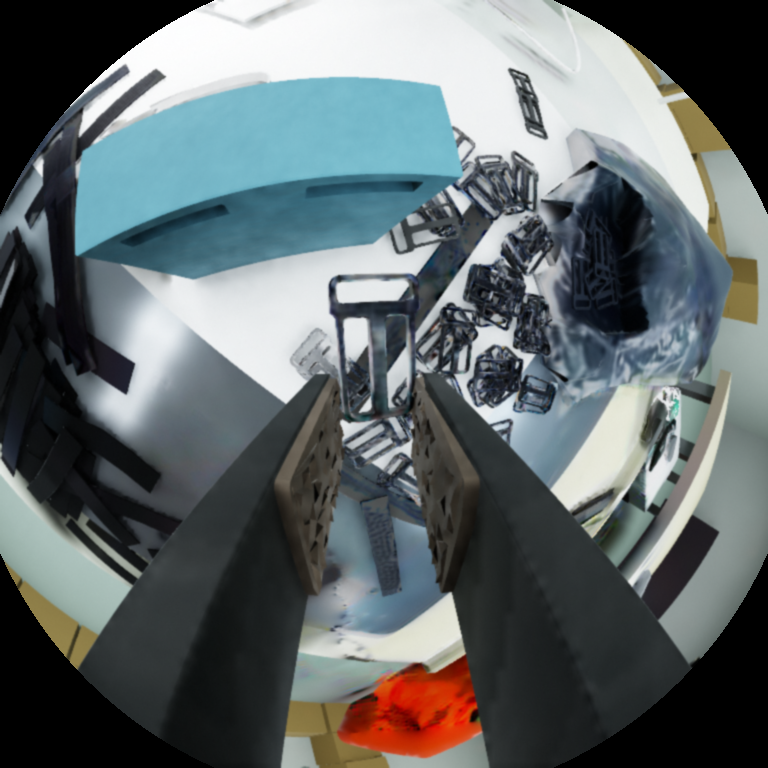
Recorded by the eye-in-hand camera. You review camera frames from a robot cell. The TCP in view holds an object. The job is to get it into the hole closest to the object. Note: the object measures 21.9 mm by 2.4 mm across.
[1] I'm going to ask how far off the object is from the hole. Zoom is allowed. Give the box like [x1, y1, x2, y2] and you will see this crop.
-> [180, 160, 570, 550]
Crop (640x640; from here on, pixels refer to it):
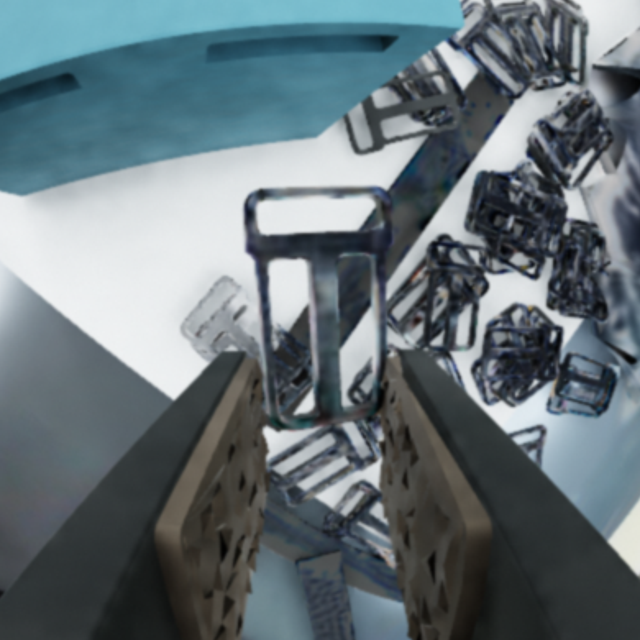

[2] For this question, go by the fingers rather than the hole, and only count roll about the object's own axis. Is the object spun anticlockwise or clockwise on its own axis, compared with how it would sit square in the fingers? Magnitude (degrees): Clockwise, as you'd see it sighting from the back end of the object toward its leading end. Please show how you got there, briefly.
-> Across its leading end, its midline runs from (244, 189) to (387, 186)
Square in the fingers, that would run from (244, 191) to (393, 184)
So it's rolled about 17° clockwise
Answer: 17° clockwise

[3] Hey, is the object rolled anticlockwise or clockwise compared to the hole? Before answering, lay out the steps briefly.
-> Across its leading end, its midline runs from (244, 189) to (387, 186)
Matched to the hole, that would run from (243, 190) to (388, 185)
So it's rolled about 2° clockwise
Answer: Clockwise

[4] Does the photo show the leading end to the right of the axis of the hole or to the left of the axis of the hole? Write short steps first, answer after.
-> Leading end at (318, 186), hole at (303, 45)
Gap along the axis ≈ 20.5 mm
Pushed straight in, it lands at (298, 53)
Its miss has a component of 5.7 px to the left
Scale that way ≈ 7.15 px/mm
Offset = 5.7 / 7.15 = 0.8 mm
Answer: Left

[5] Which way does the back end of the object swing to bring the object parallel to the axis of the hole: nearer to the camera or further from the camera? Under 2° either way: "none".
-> none

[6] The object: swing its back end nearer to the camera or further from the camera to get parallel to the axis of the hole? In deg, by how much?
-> 1° further

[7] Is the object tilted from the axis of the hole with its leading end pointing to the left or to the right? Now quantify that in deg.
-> 6° right

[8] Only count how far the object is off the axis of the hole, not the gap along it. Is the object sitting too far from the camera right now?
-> Yes

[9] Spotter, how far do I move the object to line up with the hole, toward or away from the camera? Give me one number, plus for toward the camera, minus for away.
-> +3.2 mm
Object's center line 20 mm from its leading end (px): (325, 323)
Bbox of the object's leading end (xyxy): [242, 185, 390, 190]
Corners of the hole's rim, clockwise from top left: (206, 44), (401, 35), (383, 52), (205, 63)
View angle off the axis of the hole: 69°
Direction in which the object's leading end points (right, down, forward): [-0.04, -0.95, -0.29]
